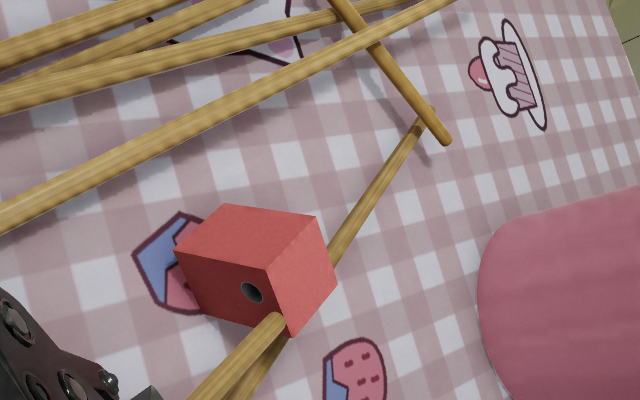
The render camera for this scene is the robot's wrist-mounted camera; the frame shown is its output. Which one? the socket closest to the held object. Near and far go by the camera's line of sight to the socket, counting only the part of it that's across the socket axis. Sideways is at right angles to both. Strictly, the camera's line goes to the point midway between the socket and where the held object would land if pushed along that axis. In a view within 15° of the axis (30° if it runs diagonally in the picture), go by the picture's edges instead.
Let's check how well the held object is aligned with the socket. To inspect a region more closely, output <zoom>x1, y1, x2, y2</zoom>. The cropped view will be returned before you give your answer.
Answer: <zoom>210, 230, 380, 400</zoom>
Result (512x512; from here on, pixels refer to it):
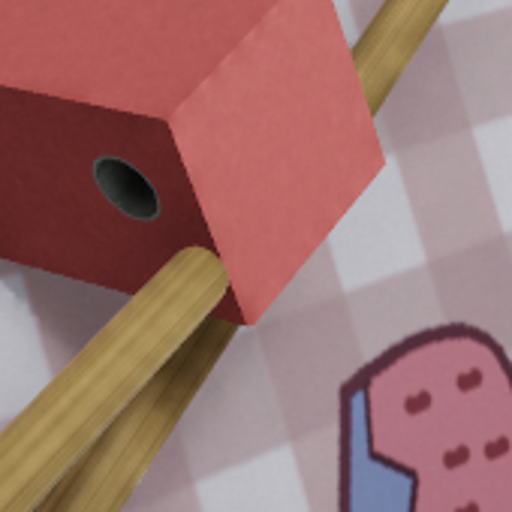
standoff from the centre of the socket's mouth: 2.3 mm
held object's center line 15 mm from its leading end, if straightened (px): (96, 395)
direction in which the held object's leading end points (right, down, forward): [0.48, -0.43, 0.77]
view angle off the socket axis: 60 degrees
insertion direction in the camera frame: [0.54, -0.56, 0.63]
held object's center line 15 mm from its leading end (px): (105, 375)
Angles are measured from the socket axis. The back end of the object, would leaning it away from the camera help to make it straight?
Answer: Yes
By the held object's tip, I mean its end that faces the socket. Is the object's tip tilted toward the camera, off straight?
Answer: No.
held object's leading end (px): (207, 267)
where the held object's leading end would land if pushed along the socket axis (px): (223, 248)
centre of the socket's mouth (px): (126, 188)
